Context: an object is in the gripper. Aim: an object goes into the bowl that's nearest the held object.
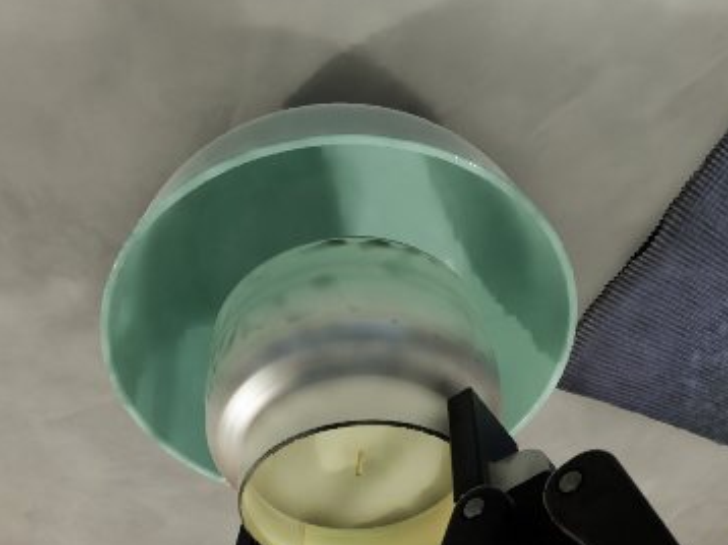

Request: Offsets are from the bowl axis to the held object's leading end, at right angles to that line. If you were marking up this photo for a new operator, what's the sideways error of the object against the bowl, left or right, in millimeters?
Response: Right, 2 mm

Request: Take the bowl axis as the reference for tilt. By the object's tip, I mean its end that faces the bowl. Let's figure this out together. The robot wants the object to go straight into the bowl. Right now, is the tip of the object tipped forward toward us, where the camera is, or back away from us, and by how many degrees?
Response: Back away from us, 2 degrees.

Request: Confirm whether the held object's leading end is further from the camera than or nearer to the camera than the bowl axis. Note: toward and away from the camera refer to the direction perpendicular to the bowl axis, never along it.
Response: Nearer

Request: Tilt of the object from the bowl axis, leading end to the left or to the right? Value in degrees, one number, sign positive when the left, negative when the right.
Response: -1

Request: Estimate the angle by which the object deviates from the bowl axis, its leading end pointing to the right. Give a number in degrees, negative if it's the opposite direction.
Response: +1

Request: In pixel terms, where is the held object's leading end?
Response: [348, 348]

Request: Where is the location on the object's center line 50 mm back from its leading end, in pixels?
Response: [360, 477]

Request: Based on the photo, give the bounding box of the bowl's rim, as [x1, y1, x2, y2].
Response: [109, 144, 569, 498]

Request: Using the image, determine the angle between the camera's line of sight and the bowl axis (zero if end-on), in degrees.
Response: 43 degrees

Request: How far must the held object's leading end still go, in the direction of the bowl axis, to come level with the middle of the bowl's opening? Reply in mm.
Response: 5 mm

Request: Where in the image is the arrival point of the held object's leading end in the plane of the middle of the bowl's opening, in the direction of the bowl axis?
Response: [347, 337]

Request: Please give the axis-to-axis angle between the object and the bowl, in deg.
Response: 2 degrees
